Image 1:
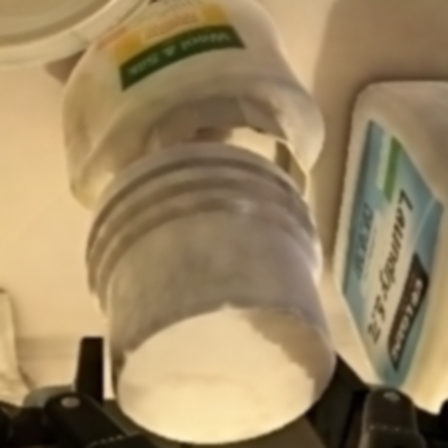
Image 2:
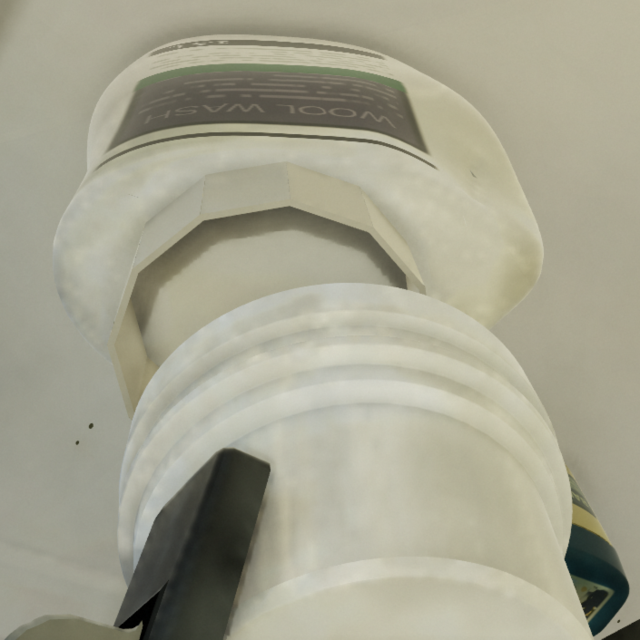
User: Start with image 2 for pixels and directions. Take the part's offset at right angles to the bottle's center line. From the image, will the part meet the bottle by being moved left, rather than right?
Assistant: Yes
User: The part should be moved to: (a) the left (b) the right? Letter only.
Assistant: a
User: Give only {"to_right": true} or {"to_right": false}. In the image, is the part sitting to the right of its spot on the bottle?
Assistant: {"to_right": true}
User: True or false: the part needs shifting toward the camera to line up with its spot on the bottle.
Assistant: True
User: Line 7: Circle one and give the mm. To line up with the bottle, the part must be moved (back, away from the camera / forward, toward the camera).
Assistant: Forward, toward the camera, 10 mm
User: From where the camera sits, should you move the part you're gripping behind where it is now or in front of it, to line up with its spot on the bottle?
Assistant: In front
